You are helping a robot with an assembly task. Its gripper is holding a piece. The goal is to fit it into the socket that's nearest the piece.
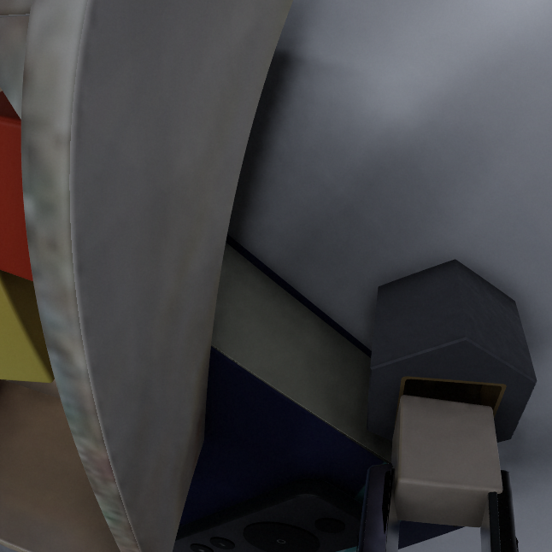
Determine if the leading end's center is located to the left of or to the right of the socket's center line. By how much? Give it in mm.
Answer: 2.6 mm left
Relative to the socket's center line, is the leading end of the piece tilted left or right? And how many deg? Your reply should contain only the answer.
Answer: 3 deg right
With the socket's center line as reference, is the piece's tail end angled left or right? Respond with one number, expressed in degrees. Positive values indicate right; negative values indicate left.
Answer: -3
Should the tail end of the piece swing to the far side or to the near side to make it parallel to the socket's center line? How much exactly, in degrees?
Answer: 1 deg to the far side
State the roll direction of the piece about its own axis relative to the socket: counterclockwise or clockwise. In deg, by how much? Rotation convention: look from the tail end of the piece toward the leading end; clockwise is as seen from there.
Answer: 2 deg clockwise
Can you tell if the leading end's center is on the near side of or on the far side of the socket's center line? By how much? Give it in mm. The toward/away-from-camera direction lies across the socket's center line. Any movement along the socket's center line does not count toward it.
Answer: 1.5 mm to the far side
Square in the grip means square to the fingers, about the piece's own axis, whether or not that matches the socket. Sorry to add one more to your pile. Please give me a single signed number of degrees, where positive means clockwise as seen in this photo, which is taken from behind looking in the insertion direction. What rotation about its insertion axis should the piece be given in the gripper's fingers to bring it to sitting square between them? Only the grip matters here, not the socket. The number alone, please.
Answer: -12
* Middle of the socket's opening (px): x=448, y=408
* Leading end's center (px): x=440, y=422
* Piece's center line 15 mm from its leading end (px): x=439, y=463
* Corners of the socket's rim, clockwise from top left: x=405, y=378, x=502, y=386, x=484, y=433, x=398, y=427
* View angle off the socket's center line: 50 deg
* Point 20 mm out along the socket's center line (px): x=451, y=462
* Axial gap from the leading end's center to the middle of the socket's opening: 4.3 mm
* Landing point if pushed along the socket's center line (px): x=439, y=411
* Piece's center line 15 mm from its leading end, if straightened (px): x=442, y=464
